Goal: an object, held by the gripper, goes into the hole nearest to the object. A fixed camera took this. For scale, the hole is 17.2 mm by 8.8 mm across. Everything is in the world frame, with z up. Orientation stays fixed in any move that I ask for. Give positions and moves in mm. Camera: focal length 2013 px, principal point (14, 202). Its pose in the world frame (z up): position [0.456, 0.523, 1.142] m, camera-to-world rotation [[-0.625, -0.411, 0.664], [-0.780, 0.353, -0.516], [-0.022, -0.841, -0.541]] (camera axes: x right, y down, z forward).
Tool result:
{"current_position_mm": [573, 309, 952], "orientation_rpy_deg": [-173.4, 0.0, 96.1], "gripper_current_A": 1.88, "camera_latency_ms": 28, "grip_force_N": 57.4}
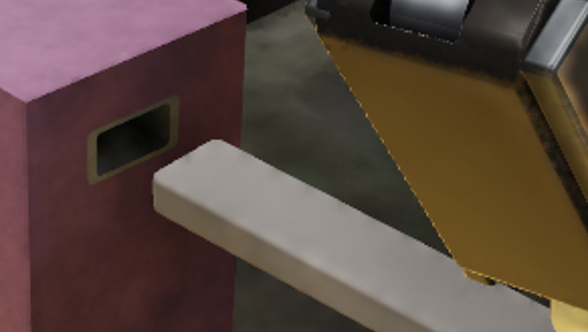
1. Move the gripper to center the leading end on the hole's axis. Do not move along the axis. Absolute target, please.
[573, 310, 954]
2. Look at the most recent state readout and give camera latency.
28 ms
